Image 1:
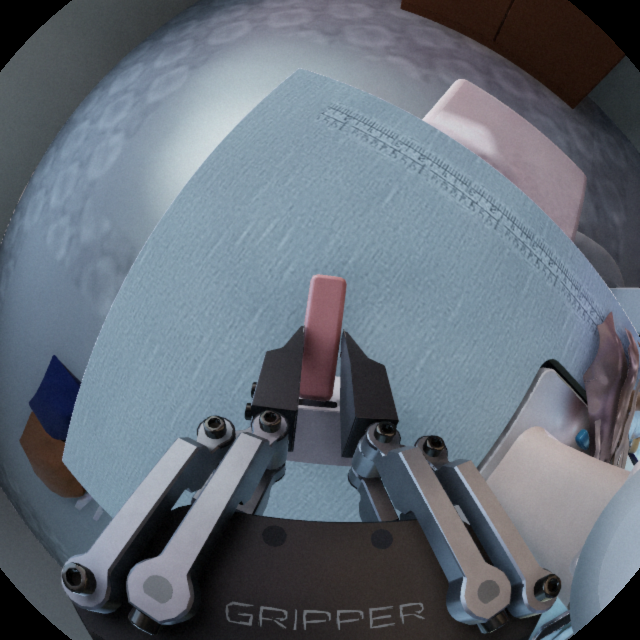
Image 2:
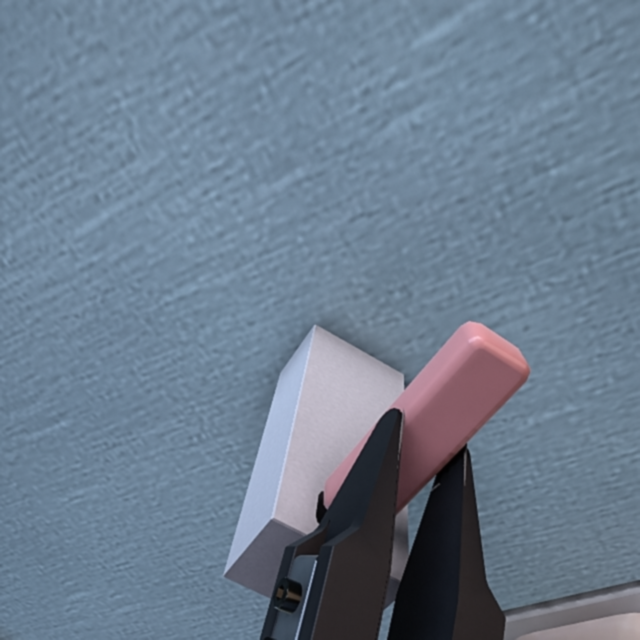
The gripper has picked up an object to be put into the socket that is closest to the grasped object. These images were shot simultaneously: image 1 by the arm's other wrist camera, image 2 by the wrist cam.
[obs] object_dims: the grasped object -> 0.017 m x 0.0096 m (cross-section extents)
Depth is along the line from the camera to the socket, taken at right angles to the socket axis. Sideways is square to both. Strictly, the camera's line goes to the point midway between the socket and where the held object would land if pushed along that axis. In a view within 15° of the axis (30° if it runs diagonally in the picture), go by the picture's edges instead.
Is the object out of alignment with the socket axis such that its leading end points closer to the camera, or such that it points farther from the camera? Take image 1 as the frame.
closer
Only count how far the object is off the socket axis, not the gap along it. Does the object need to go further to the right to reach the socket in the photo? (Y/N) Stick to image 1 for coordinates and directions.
Y
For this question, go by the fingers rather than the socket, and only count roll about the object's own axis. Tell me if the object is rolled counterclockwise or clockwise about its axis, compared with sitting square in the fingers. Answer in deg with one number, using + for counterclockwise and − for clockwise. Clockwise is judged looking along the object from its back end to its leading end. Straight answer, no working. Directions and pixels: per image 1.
-5
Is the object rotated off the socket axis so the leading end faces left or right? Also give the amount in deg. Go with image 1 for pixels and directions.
left, 3°
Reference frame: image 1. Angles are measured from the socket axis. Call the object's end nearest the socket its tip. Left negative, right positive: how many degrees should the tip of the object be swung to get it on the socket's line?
3°
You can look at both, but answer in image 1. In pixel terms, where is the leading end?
[313, 399]
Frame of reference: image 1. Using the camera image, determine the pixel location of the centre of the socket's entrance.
[316, 403]
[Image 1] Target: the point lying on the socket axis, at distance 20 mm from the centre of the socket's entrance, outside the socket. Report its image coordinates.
[319, 360]
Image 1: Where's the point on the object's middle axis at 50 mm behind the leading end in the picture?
[327, 292]
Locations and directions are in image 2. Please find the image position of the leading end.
[346, 512]
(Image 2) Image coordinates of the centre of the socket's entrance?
[349, 521]
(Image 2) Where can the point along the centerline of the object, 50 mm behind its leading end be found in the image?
[480, 367]
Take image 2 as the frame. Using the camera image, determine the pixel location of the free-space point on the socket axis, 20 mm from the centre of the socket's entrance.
[395, 473]
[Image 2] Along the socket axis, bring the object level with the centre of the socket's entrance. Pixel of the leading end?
[343, 516]
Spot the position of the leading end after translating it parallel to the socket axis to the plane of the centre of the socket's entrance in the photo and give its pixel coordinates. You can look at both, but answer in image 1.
[312, 402]
